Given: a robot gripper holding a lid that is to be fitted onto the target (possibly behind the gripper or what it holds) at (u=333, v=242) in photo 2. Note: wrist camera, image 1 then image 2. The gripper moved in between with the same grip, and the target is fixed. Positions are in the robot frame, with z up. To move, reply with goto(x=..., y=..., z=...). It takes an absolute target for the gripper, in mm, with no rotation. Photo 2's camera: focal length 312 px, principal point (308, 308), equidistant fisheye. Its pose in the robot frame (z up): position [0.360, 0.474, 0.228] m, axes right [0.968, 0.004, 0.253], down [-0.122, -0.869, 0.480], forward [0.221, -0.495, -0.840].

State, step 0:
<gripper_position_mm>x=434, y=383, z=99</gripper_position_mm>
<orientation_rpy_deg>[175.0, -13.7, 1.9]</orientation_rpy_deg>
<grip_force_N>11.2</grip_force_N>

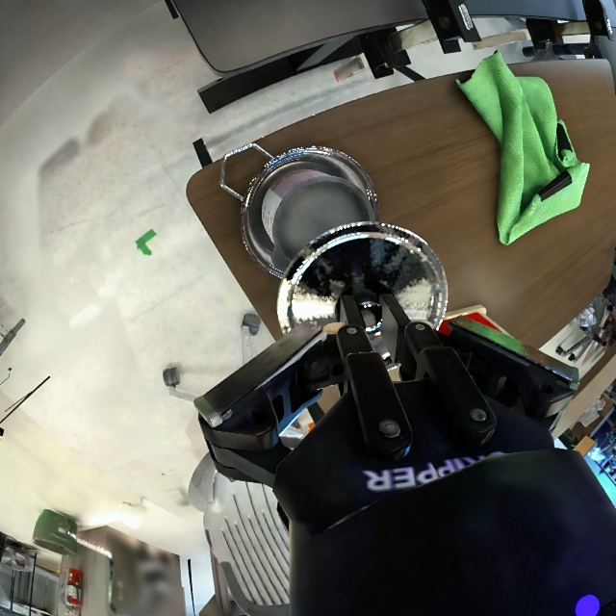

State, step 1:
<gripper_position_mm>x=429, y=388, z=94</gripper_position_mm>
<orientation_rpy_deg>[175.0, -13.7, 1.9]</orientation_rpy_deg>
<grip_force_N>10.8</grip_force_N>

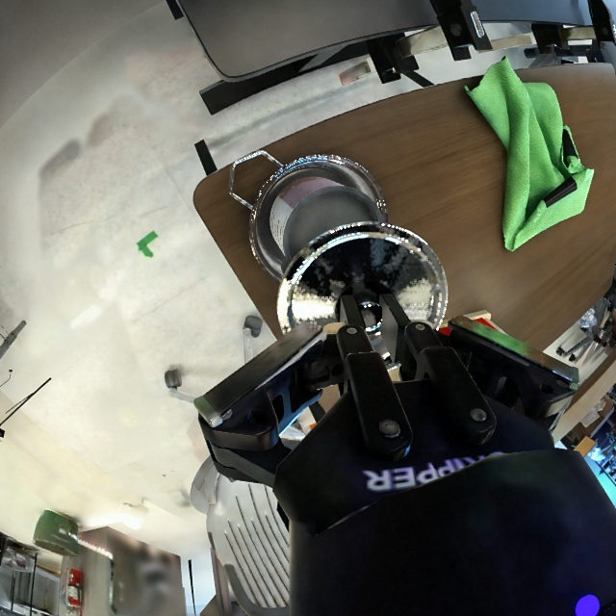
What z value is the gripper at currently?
94 mm
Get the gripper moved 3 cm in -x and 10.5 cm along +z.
goto(x=399, y=388, z=199)
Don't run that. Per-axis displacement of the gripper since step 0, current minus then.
x=-5, y=5, z=-5
